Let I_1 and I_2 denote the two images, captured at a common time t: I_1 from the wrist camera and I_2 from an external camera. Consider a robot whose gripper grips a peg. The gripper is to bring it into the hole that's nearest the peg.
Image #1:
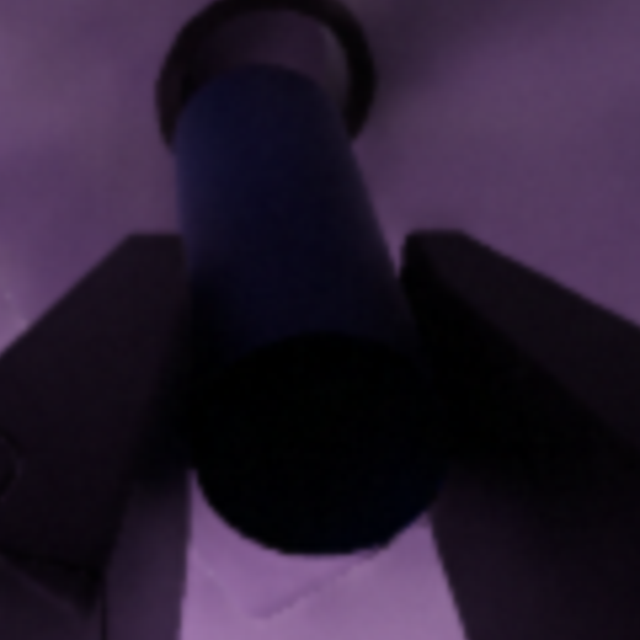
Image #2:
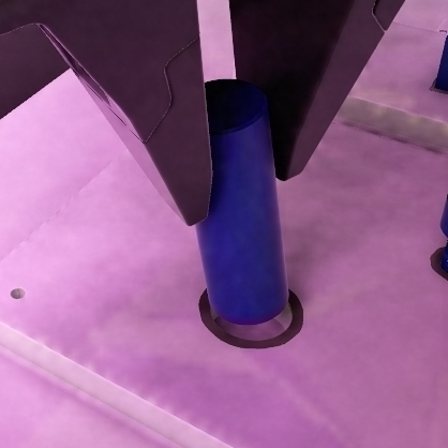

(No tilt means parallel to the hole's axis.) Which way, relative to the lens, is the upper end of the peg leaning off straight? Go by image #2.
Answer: Toward the lens

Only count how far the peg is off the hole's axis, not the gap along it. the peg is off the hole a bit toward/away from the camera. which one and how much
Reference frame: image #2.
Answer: toward, 3.2 mm
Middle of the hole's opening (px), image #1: [266, 92]
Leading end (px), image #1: [258, 143]
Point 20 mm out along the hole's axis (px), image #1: [326, 180]
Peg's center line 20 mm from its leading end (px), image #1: [279, 239]
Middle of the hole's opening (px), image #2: [250, 310]
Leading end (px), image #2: [248, 296]
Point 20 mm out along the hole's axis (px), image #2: [257, 239]
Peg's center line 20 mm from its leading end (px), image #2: [238, 226]
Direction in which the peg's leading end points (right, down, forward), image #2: [0.24, 0.77, 0.59]
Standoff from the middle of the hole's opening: 7.1 mm
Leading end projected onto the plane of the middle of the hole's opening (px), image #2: [246, 320]
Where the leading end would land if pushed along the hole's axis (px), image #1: [240, 113]

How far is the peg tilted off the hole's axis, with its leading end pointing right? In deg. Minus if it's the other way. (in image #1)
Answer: 9.9

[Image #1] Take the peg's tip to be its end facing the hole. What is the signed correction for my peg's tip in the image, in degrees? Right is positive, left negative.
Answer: -9.9°
